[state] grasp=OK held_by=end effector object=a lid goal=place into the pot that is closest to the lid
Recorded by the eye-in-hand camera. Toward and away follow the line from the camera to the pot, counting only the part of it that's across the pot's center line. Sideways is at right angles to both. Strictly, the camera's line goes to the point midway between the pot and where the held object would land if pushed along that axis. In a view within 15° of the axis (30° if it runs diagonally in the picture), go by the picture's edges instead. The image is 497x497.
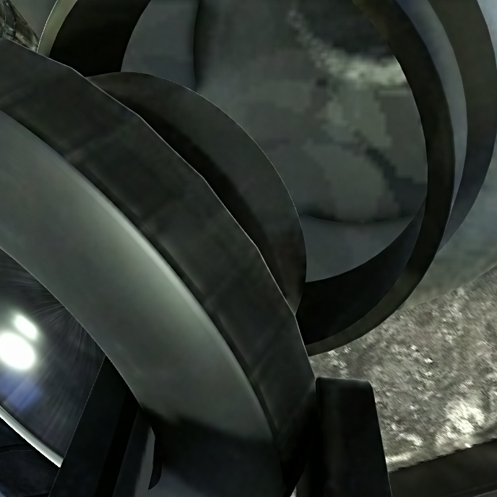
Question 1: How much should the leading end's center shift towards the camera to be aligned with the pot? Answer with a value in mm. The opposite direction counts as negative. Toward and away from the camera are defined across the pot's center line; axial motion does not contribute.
4.0

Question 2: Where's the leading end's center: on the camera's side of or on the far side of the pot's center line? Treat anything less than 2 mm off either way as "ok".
far side

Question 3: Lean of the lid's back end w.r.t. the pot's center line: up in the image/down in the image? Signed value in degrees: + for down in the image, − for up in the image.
0.9

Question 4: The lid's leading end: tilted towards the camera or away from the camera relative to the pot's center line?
towards
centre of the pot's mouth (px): (199, 188)
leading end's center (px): (164, 227)
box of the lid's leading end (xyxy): [51, 69, 309, 342]
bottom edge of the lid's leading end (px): (260, 338)
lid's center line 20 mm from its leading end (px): (102, 282)
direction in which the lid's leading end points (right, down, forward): [0.56, -0.58, 0.59]

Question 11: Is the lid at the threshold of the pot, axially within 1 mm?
no
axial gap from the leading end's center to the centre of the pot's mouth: 13.1 mm
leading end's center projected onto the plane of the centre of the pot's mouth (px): (192, 202)
